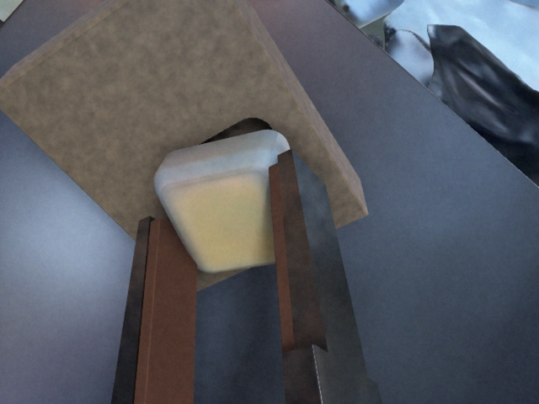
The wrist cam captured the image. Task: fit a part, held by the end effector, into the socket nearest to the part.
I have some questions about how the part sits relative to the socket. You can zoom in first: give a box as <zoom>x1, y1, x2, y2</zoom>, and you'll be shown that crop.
<zoom>90, 0, 420, 330</zoom>
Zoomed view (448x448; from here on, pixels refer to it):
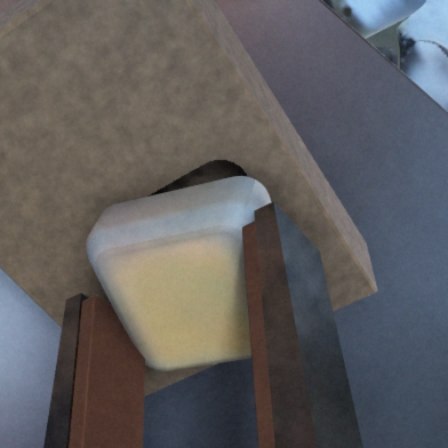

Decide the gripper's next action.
Swing the part's rear end 8.3° right, pivoting on its leading end. Twist it 13.7° counterclockwise, as seen from its rear end. Shift the part 1.8 mm away from the camera. Then slide it straight in.

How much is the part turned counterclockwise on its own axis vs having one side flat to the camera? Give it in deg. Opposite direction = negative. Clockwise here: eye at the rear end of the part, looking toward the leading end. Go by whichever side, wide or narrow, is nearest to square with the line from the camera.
34.5

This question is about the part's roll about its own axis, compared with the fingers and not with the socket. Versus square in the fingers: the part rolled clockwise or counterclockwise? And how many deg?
14.2° clockwise

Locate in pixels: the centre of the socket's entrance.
[202, 259]

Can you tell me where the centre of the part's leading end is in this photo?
[204, 263]

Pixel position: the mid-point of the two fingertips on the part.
[189, 280]

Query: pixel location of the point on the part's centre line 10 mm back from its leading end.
[194, 293]

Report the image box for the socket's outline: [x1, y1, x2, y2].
[76, 149, 322, 348]

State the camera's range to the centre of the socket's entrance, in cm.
14.5 cm

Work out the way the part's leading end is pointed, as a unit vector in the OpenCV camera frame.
[0.14, -0.57, 0.81]

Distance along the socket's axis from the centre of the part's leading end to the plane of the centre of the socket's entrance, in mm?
3.7 mm

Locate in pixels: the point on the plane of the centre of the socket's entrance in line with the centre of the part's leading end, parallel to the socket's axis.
[205, 252]
